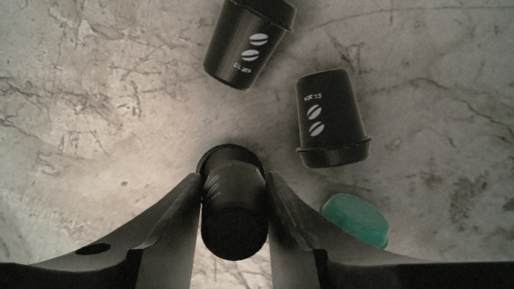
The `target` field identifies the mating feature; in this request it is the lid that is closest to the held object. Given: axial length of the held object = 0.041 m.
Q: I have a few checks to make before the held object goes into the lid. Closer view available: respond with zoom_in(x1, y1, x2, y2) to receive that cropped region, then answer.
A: zoom_in(170, 110, 330, 270)
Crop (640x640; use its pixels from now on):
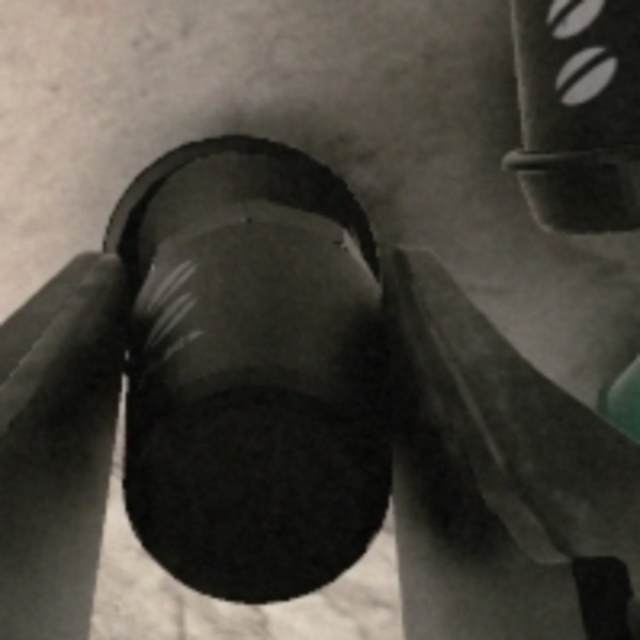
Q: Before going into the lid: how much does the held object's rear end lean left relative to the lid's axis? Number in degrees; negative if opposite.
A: -6.4
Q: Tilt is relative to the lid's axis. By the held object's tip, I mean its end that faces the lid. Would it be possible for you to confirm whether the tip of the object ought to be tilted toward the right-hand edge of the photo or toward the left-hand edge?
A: It ought to be tilted toward the right-hand edge.
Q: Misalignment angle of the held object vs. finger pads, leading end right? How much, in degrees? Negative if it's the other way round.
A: -1.0
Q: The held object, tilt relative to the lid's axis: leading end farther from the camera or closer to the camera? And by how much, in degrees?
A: Closer, 3.2°
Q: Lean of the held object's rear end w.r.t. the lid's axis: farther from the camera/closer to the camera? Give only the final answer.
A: Farther
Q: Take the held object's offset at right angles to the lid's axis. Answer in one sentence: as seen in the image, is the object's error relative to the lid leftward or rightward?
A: Its error is rightward.
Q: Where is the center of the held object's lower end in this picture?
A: [261, 314]
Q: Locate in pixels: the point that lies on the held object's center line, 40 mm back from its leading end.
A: [257, 494]
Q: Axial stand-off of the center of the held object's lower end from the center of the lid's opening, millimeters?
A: 10 mm
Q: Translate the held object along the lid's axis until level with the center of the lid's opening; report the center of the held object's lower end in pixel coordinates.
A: [268, 286]
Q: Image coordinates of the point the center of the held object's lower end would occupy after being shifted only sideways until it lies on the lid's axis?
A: [230, 299]
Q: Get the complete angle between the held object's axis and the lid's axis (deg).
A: 7.2°
